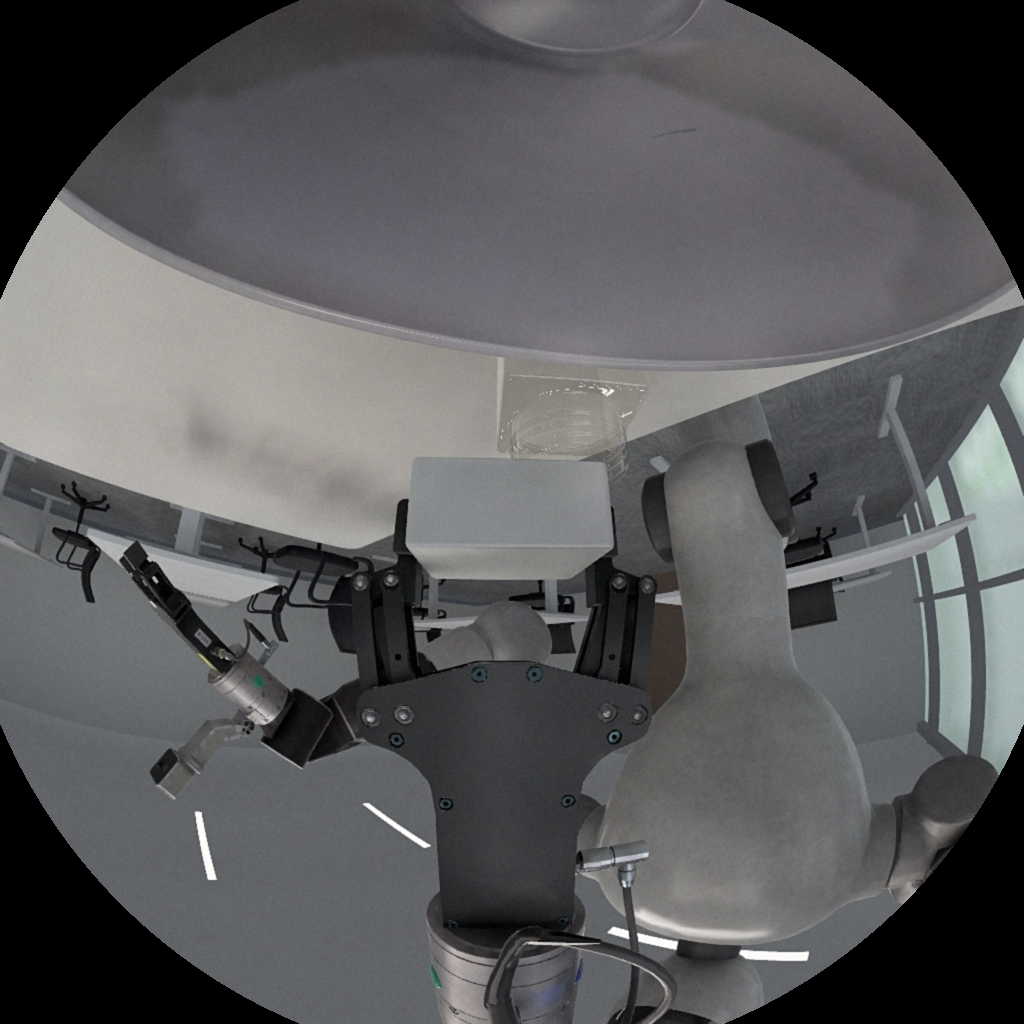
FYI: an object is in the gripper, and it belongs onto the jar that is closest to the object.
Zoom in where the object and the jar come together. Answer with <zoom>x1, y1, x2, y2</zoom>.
<zoom>320, 250, 790, 720</zoom>
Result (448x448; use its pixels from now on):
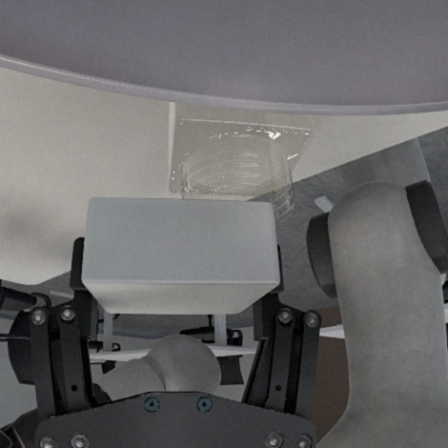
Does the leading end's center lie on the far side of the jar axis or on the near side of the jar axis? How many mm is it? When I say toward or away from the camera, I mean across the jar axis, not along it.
Near side, 11.3 mm
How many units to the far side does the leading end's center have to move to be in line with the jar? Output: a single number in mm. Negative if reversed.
11.3
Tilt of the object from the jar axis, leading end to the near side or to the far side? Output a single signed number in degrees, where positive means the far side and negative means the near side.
-2
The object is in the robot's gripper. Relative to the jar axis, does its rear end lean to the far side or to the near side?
Far side
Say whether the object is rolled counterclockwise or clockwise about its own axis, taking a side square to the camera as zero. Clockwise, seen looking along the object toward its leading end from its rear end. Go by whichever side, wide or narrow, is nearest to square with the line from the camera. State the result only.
Clockwise
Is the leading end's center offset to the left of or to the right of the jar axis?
Left
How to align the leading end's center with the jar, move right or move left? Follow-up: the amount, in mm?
Right, 24.7 mm
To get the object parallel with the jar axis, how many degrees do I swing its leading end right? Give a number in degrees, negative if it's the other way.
0
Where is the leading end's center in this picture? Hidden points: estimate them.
(176, 233)
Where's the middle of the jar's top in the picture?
(239, 213)
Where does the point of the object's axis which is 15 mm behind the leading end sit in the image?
(177, 272)
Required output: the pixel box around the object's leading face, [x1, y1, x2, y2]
[86, 197, 274, 257]
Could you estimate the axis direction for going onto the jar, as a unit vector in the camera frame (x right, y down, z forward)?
[-0.01, -0.94, 0.35]
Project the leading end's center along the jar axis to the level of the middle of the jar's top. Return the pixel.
(176, 203)
